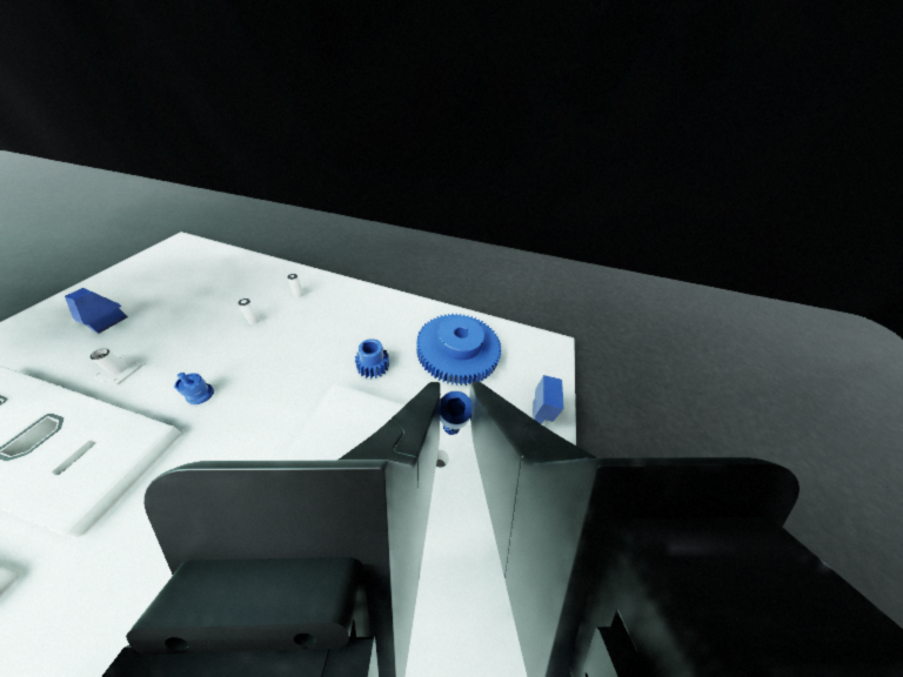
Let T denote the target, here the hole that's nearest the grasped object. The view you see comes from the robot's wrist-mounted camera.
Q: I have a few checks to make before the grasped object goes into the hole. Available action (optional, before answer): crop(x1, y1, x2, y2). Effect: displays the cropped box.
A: crop(380, 360, 520, 500)
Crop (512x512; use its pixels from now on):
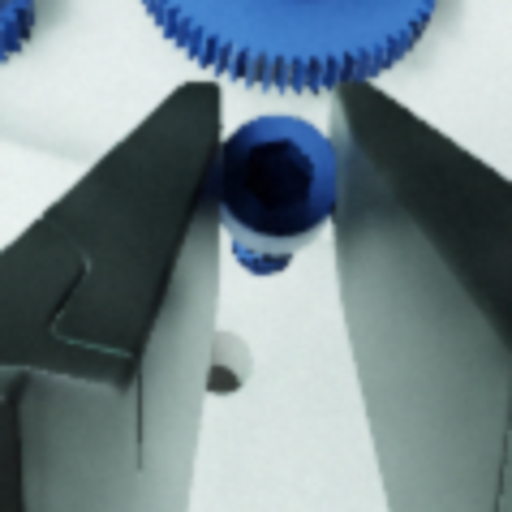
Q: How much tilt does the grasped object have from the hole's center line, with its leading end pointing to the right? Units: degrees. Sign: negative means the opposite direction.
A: 1
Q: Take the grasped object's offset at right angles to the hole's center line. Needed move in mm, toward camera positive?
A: 2.0 mm
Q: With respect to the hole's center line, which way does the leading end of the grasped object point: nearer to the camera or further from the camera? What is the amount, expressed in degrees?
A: Further, 13°
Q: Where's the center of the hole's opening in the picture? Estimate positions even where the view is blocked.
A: [221, 360]
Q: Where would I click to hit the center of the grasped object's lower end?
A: [263, 242]
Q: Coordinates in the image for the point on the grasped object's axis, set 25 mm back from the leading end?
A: [276, 181]
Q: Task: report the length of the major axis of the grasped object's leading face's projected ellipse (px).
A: 68 px
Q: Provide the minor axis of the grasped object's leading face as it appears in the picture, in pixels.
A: 65 px
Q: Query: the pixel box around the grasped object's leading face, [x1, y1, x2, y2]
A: [230, 208, 296, 276]
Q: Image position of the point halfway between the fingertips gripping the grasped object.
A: [264, 130]
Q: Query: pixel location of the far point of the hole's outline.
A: [228, 330]
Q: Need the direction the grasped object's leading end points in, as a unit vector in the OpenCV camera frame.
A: [-0.05, 0.50, 0.86]
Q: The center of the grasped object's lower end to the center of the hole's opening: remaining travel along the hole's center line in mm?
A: 34.9 mm
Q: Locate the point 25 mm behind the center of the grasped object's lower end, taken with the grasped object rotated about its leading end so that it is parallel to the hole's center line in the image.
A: [290, 132]
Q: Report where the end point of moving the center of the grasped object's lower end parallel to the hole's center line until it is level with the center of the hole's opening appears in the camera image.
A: [237, 350]
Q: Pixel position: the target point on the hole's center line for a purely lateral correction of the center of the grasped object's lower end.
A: [245, 253]
